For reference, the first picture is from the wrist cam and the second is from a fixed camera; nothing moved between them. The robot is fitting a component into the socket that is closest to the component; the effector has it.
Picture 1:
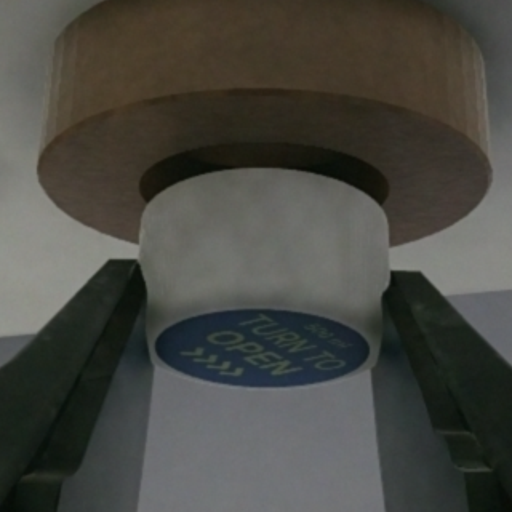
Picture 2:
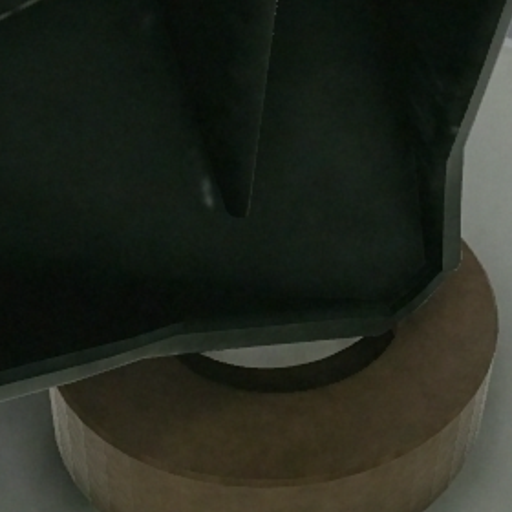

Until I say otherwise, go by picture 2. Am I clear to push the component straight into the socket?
No. Tilt the component's tail end 5° to the right and 4° further from the camera, pivoting on its leading end. Then push it straight in.
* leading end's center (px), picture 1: (264, 227)
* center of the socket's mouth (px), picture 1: (263, 192)
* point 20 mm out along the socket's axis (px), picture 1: (262, 351)
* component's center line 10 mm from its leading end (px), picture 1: (262, 303)
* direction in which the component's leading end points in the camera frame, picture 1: [0.02, -0.84, 0.55]
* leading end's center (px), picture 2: (281, 271)
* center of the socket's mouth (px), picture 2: (281, 298)
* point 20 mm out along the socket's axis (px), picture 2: (286, 174)
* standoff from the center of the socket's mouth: 4.7 mm
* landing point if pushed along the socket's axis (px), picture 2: (280, 298)
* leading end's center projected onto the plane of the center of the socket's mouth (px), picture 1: (264, 191)
